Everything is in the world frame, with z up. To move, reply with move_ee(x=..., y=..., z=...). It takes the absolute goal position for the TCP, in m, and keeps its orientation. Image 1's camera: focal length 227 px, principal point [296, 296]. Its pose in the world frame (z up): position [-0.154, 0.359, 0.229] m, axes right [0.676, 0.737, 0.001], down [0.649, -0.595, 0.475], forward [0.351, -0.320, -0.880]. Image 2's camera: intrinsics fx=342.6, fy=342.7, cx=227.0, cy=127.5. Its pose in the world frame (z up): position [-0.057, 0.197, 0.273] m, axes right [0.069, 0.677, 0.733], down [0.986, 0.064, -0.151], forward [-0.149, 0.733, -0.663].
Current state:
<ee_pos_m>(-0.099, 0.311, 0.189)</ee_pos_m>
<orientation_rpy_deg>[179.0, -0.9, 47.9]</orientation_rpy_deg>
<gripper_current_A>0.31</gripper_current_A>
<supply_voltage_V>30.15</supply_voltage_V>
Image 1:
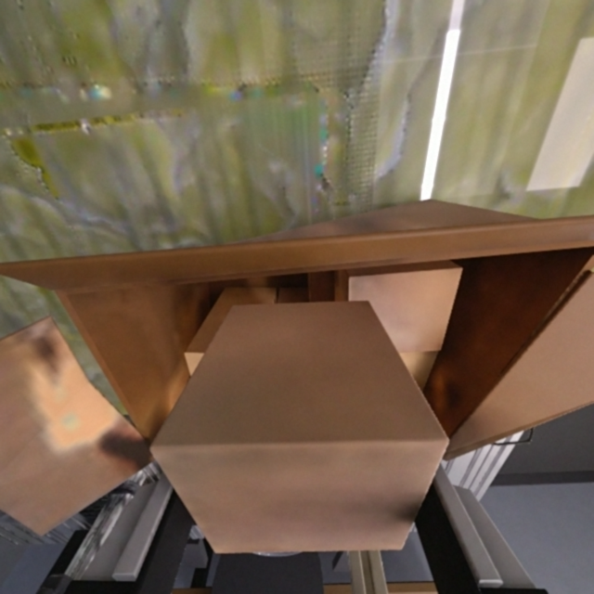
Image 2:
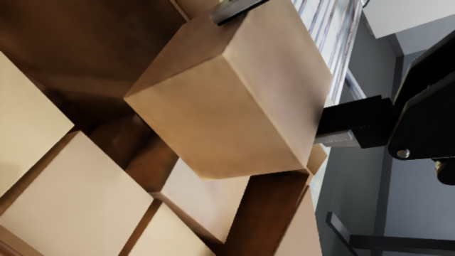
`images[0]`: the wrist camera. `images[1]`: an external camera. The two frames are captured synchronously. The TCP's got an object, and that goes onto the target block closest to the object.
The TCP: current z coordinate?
0.189 m
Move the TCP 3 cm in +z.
move_ee(x=-0.099, y=0.311, z=0.219)
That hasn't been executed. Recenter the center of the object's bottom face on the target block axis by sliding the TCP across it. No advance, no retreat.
move_ee(x=-0.085, y=0.323, z=0.189)
